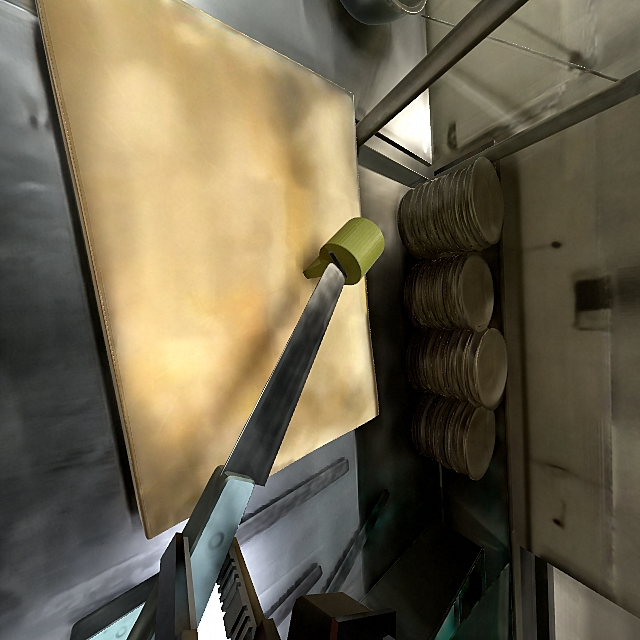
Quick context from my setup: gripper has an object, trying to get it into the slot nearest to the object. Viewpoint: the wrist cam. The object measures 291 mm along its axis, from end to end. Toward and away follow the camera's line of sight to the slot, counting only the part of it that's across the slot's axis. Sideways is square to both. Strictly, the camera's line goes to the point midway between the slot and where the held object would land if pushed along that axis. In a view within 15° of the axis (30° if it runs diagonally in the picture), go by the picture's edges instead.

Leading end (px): (338, 269)
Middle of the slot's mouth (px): (339, 266)
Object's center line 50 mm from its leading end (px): (318, 314)
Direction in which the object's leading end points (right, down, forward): [0.36, -0.83, 0.43]
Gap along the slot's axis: 0.99 cm
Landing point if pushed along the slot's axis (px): (344, 262)
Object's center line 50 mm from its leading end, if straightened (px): (305, 306)

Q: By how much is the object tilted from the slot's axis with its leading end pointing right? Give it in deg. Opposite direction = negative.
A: -14

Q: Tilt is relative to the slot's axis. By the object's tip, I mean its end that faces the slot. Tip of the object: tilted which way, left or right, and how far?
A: 14° to the left

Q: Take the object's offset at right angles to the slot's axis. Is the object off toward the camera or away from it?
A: toward

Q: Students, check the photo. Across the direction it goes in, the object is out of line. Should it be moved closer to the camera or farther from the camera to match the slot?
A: Farther
